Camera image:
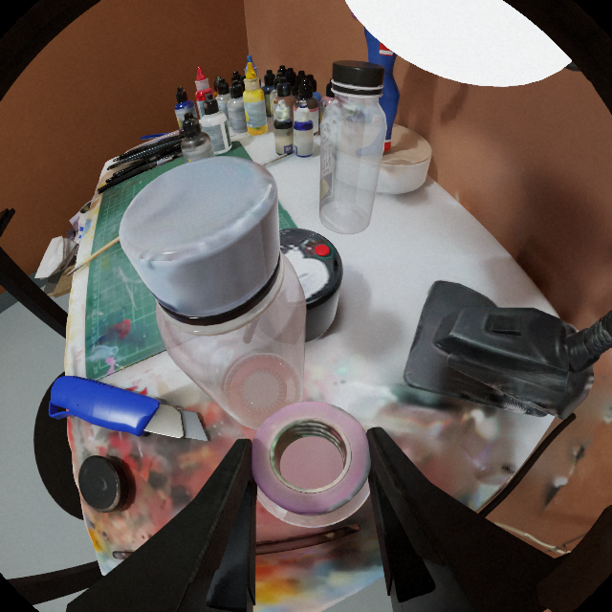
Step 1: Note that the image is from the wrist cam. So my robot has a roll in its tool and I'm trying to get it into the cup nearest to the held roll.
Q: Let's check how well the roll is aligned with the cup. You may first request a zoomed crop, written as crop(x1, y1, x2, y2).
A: crop(160, 340, 420, 600)
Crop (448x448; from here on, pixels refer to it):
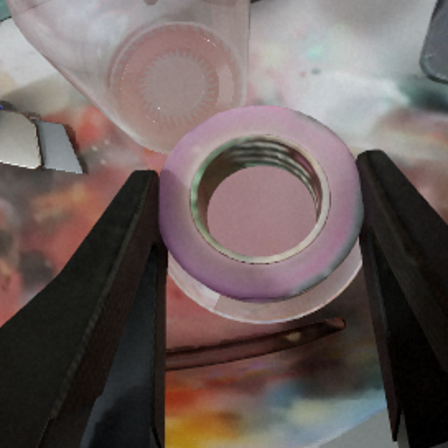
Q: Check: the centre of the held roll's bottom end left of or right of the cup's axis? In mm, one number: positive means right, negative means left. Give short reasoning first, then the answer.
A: Leading end at [261, 215], cup at [263, 219]
Gap along the axis ≈ 6.9 mm
Pushed straight in, it lands at [261, 214]
Its miss has a component of 1.9 px left
Scale that way ≈ 4.11 px/mm
Offset = 1.9 / 4.11 = 0.5 mm
=> -0.5
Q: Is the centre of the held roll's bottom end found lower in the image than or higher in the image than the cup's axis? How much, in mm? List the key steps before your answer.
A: Leading end at [261, 215], cup at [263, 219]
Gap along the axis ≈ 6.9 mm
Pushed straight in, it lands at [261, 214]
Its miss has a component of 4.5 px up in the image
Scale that way ≈ 3.9 px/mm
Offset = 4.5 / 3.9 = 1.2 mm
=> higher, 1.2 mm
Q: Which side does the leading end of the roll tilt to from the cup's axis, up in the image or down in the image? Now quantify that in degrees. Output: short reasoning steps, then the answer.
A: Leading end at [261, 215]
10 mm back along its center line: [260, 205]
If it were straight, that would be at [261, 216]
The difference has a component of 11.1 px up in the image
At about 4.51 px/mm, that's 11.1 / 4.51 = 2.5 mm
Its rear end leans asin(2.5 / 10) = 14° that way, so its leading end points down in the image
=> down, 14°
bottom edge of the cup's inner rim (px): [263, 321]
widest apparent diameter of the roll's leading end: 183 px
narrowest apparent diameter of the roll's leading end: 169 px
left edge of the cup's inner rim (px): [154, 215]
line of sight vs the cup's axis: 2°
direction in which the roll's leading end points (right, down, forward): [0.04, 0.71, 0.70]
